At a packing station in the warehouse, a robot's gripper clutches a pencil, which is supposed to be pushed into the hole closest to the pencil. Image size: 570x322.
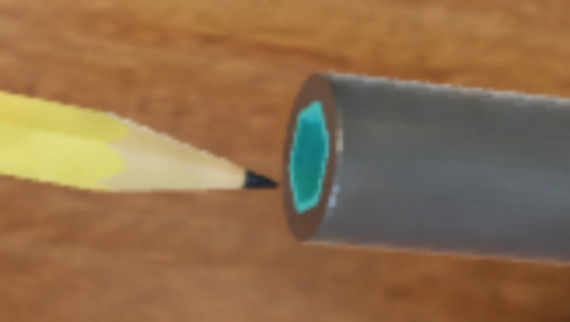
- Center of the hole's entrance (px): (308, 157)
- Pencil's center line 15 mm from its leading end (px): (142, 159)
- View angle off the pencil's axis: 64 degrees
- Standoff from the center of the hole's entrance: 2.9 mm
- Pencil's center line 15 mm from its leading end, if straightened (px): (134, 172)
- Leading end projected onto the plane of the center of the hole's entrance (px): (306, 188)
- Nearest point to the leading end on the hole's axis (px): (281, 154)
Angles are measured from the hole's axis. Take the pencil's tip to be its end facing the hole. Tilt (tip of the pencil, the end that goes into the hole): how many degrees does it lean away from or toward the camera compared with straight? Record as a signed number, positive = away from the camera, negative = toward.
8°
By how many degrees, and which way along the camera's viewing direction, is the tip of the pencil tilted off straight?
8° away from the camera
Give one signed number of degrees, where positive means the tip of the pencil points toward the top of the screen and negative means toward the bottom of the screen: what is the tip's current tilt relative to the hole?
-5
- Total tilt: 10 degrees
